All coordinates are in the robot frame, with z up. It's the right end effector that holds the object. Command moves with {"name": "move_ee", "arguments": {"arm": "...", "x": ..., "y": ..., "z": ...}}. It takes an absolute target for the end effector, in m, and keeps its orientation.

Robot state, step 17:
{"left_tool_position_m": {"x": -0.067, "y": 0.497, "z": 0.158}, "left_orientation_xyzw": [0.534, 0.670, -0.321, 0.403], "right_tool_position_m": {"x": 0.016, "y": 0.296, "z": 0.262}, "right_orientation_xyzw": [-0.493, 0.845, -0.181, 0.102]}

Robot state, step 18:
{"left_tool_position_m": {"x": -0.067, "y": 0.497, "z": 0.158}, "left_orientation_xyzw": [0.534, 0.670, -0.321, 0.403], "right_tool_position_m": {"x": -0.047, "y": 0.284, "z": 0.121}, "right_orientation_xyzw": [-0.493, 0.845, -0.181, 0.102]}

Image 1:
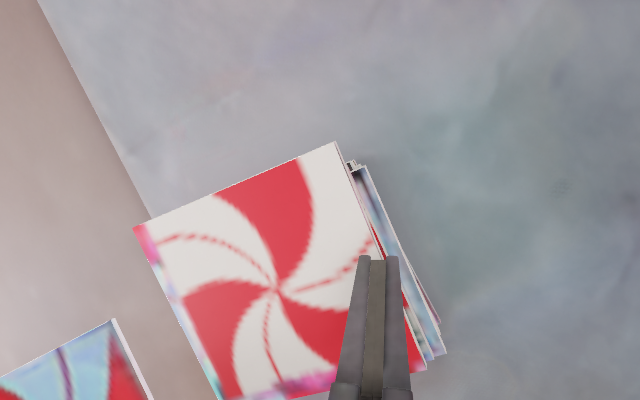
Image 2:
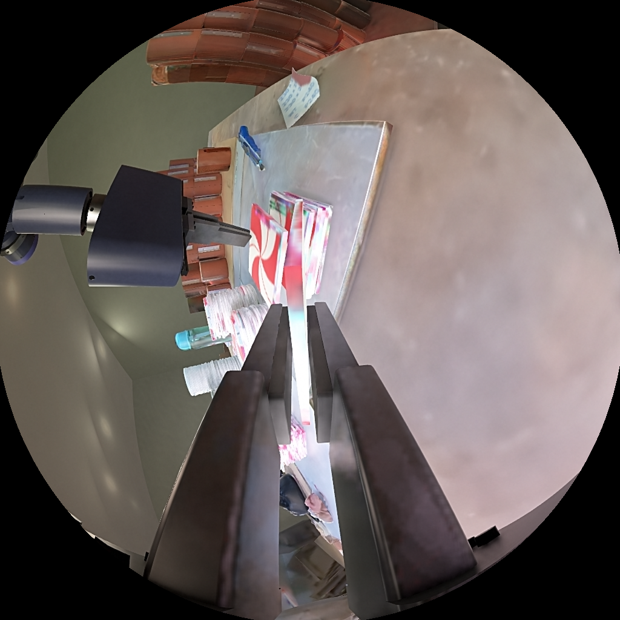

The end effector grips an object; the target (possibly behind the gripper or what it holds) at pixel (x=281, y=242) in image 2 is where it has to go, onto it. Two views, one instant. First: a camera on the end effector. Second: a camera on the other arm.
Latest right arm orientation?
[-0.493, 0.845, -0.181, 0.102]

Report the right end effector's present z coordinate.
0.121 m

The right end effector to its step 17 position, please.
{"name": "move_ee", "arguments": {"arm": "right", "x": 0.016, "y": 0.296, "z": 0.262}}
